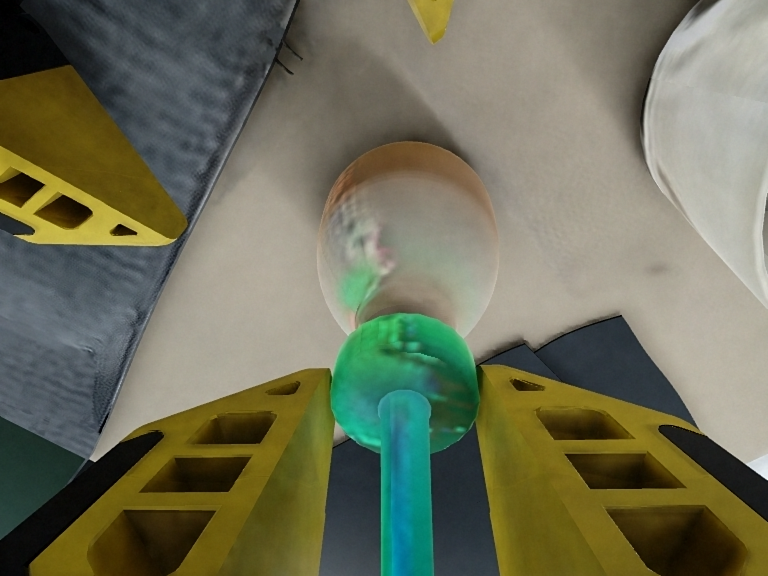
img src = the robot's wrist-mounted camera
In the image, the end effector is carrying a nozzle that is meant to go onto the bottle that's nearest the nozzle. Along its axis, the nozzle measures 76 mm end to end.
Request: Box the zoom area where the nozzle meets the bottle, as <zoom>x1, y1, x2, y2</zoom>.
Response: <zoom>260, 176, 660, 576</zoom>
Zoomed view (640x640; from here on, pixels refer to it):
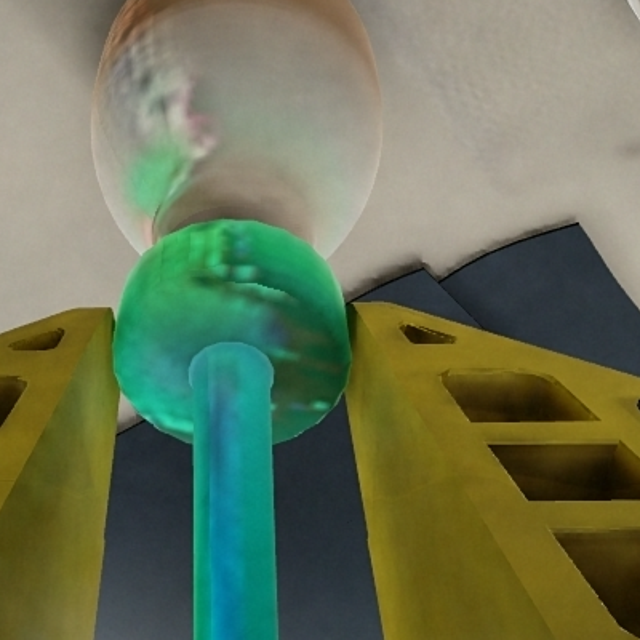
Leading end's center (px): (231, 311)
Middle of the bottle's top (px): (232, 270)
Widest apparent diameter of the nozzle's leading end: 223 px
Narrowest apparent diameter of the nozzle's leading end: 177 px
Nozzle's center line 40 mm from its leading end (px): (230, 576)
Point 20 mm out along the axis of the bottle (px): (230, 359)
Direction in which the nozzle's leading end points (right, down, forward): [0.04, -0.47, 0.88]
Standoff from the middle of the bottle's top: 12.0 mm
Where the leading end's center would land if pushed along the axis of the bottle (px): (232, 262)
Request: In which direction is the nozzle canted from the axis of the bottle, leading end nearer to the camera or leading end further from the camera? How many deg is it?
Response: Further, 1°
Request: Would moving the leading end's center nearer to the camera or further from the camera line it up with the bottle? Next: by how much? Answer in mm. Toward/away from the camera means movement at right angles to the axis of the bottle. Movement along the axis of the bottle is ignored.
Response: Further, 1.6 mm
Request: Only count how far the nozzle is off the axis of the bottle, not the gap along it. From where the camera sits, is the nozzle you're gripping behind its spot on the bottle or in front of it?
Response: In front
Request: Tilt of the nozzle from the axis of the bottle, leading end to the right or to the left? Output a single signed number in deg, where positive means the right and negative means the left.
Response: -1
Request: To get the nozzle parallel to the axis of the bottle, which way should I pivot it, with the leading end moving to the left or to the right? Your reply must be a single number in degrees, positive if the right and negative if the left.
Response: 1
